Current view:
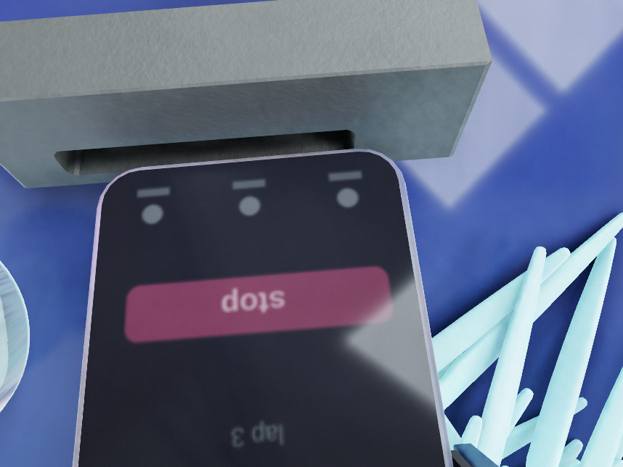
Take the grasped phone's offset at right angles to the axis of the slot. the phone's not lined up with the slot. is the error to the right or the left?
to the right
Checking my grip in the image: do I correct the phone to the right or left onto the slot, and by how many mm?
Left, 11.6 mm
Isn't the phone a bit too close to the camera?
Yes
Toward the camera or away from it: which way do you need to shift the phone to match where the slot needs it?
Away
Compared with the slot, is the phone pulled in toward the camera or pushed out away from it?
Pulled in
